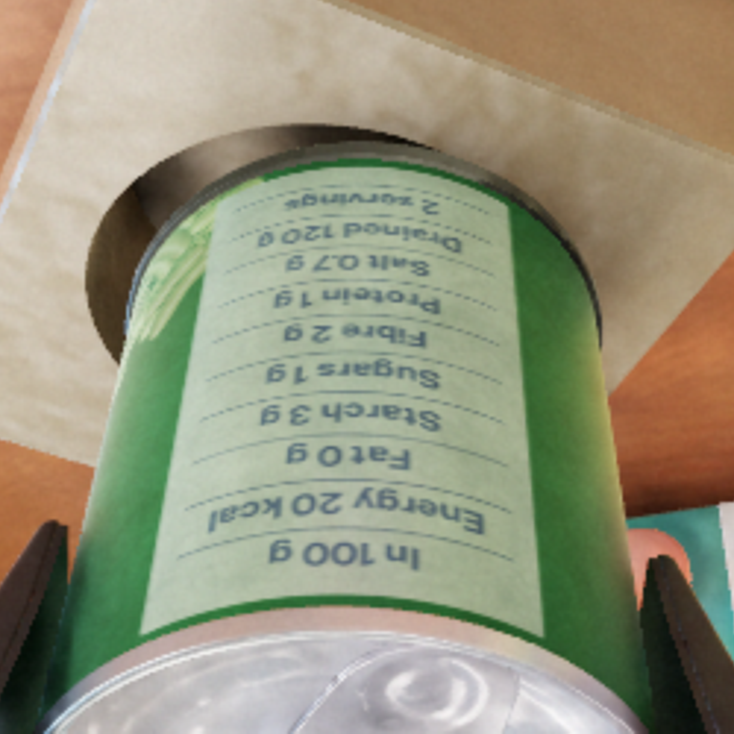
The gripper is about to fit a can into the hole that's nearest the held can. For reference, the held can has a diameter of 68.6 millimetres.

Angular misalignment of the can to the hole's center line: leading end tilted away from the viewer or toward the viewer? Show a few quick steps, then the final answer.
If it were straight, the can would be seen about 48° from end-on
It's seen about 41° from end-on
Its tail end leans 48 - 41 = 7° toward the viewer, so its leading end points away from the viewer
Answer: away
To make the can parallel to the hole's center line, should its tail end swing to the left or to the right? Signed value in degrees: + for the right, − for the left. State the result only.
-1
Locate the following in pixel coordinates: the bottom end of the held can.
(365, 335)
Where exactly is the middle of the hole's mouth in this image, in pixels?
(323, 306)
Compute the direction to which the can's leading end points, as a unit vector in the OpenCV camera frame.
[0.00, -0.54, 0.84]
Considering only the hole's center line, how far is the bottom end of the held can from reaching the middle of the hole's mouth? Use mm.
5.3 mm
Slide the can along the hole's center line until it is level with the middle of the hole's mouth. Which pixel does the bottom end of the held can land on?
(367, 308)
